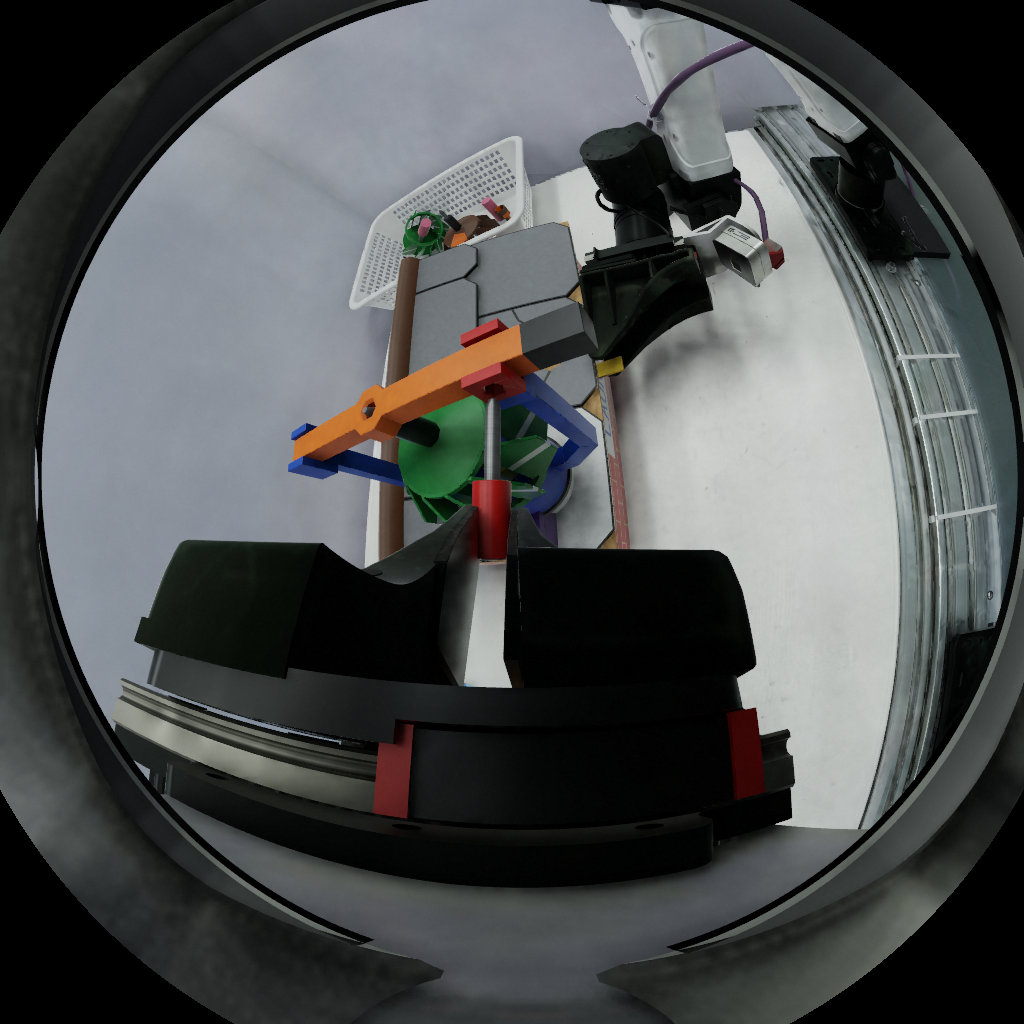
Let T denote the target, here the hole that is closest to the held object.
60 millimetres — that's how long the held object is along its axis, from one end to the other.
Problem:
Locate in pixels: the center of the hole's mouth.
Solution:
(494, 389)
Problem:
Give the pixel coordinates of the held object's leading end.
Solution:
(493, 399)
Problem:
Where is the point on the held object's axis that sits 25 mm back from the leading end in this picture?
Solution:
(492, 463)
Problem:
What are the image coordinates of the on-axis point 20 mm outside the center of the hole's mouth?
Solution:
(497, 437)
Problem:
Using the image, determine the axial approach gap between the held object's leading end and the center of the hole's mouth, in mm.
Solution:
3
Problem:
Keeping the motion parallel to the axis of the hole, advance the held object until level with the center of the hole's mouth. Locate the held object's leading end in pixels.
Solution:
(492, 392)
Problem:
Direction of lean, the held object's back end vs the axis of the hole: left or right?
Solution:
left
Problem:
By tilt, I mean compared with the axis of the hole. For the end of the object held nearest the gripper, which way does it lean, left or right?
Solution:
left
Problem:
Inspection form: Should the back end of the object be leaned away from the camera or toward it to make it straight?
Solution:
The back end should be leaned 10° toward the camera.
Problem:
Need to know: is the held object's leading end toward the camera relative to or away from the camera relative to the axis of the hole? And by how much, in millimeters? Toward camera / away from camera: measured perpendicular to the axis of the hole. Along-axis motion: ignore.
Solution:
2 mm away
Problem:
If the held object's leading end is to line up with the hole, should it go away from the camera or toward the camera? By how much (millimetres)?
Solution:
2 mm toward
